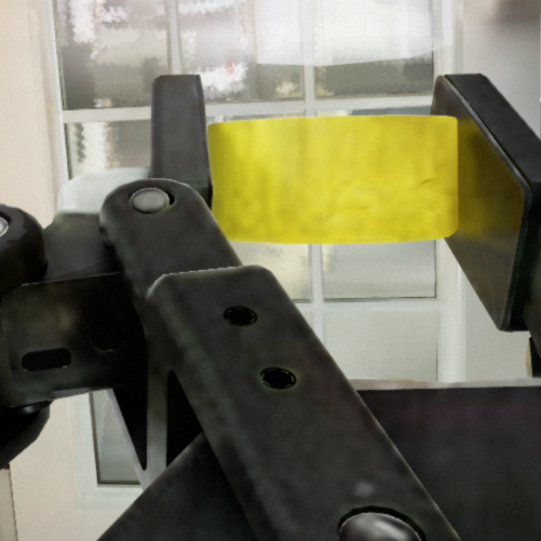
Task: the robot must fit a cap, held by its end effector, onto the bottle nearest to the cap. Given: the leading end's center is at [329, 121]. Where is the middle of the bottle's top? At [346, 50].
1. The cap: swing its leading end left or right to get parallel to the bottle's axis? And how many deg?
left, 1 degree
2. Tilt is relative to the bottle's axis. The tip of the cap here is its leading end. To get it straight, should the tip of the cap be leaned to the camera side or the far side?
Lean it 14° to the camera side.
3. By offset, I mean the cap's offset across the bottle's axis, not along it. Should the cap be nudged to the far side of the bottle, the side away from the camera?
Yes
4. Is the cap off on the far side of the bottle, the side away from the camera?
No
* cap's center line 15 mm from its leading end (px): [331, 228]
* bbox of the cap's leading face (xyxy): [207, 114, 456, 126]
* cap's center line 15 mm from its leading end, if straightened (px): [333, 223]
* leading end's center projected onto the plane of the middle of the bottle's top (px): [327, 58]
